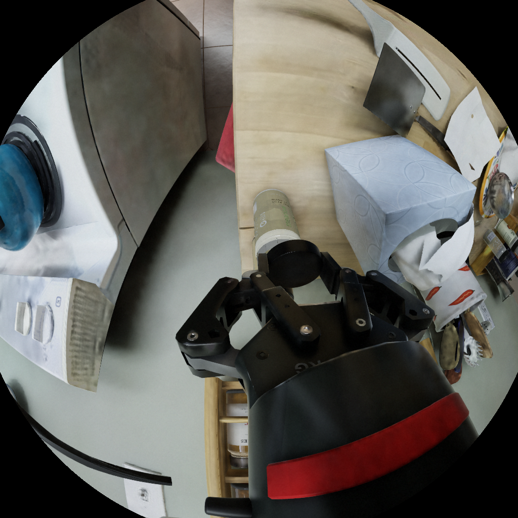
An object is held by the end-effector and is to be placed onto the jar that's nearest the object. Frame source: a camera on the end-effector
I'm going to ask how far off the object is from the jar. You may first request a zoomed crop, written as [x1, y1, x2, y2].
[230, 180, 360, 310]
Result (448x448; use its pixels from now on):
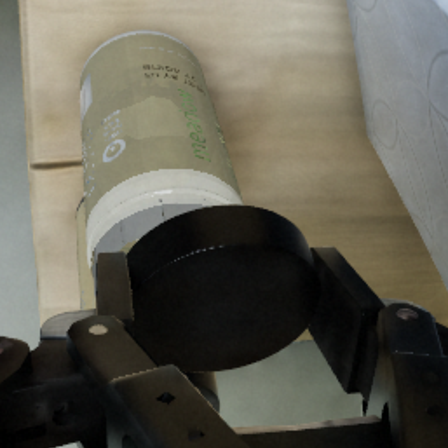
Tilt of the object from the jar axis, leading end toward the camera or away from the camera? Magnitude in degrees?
1° away
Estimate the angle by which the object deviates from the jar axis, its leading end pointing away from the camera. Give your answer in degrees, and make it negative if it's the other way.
+1
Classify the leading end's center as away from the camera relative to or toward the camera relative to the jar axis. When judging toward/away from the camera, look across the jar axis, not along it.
Toward
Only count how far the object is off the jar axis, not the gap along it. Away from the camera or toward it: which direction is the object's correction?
Away from the camera.
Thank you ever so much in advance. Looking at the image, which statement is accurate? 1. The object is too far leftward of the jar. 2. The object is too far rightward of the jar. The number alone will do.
2
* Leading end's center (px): (215, 277)
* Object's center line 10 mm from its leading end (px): (222, 306)
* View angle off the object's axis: 49°
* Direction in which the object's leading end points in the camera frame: [-0.06, -0.73, 0.68]
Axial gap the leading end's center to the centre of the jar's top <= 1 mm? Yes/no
No
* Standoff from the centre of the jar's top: 6 mm
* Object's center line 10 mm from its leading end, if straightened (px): (221, 307)
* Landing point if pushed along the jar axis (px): (211, 260)
